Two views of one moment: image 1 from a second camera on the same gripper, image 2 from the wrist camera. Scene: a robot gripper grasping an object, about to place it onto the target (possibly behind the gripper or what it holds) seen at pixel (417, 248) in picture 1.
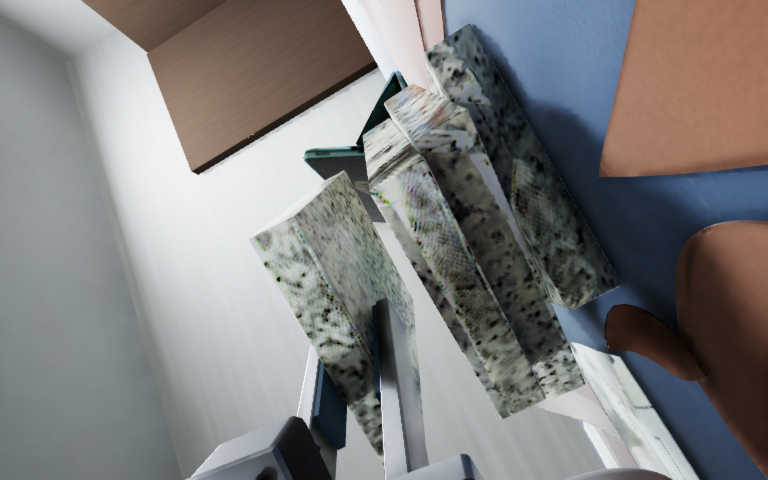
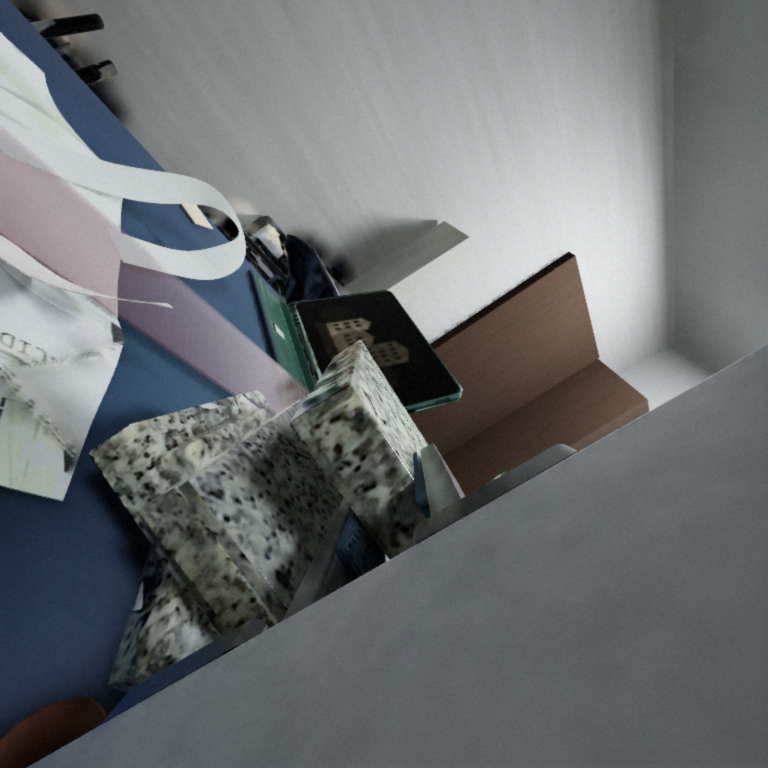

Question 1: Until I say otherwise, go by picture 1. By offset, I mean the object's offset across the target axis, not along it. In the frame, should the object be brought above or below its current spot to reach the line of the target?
Above

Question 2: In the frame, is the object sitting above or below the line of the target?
Below

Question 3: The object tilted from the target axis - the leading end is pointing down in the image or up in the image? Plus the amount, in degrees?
down, 3 degrees

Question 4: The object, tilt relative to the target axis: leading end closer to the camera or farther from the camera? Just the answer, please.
closer

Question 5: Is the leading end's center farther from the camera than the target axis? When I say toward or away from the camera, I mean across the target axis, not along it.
yes

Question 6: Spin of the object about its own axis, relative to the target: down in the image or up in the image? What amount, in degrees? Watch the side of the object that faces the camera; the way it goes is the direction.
up, 6 degrees

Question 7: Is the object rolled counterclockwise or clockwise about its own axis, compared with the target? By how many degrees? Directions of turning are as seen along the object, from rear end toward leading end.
counterclockwise, 6 degrees

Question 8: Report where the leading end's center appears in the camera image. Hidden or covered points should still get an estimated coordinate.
[375, 276]

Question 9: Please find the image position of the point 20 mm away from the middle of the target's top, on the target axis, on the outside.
[384, 266]

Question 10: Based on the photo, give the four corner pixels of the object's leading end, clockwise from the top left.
[291, 218], [344, 168], [415, 303], [427, 451]

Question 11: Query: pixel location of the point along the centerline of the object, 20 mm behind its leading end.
[344, 290]

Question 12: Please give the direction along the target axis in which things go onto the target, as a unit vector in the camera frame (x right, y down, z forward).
[0.87, -0.47, -0.13]

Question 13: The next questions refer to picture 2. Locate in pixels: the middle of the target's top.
[340, 521]

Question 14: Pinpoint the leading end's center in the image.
[384, 473]

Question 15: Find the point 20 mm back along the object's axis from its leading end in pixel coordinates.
[419, 452]

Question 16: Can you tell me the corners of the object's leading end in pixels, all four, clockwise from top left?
[330, 353], [423, 493], [484, 696], [287, 423]

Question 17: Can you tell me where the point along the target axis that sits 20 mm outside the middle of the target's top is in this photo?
[375, 499]

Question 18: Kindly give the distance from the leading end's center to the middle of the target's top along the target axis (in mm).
28.7 mm

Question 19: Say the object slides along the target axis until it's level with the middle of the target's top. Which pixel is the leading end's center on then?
[336, 503]

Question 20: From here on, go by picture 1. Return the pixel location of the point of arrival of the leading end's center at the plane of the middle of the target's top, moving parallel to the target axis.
[421, 252]
